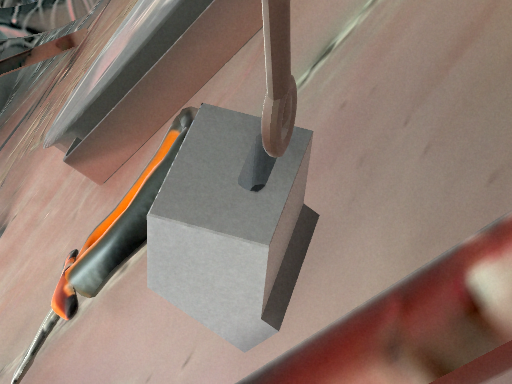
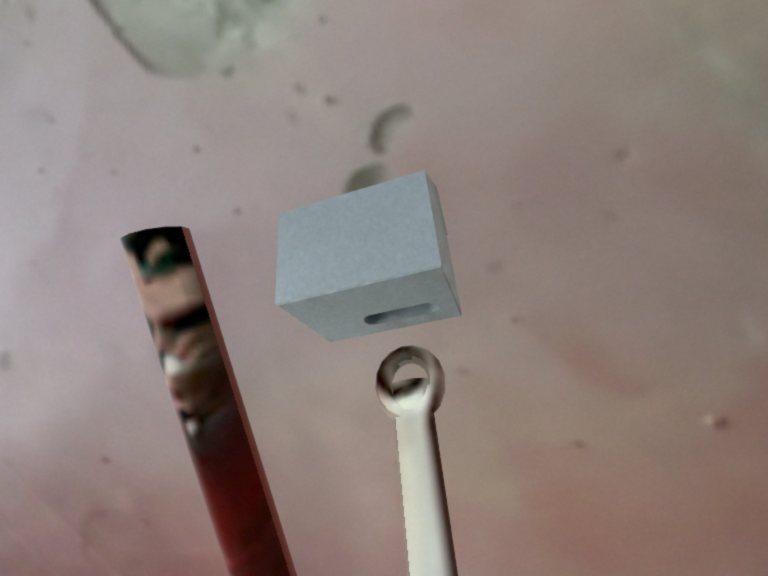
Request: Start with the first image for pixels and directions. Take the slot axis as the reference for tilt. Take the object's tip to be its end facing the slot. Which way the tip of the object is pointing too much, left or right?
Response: It points too much to the right.
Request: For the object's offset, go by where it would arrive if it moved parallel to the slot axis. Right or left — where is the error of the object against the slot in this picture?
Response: Right
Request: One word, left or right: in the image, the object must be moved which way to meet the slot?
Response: left
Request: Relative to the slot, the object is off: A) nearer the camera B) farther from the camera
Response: A
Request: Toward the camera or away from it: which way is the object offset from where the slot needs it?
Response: Toward
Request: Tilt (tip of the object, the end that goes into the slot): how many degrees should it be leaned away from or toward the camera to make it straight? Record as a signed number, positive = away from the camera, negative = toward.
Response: 3°
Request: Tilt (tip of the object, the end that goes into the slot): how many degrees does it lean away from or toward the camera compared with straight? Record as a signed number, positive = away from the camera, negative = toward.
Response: -3°
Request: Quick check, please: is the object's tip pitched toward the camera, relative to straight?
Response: Yes
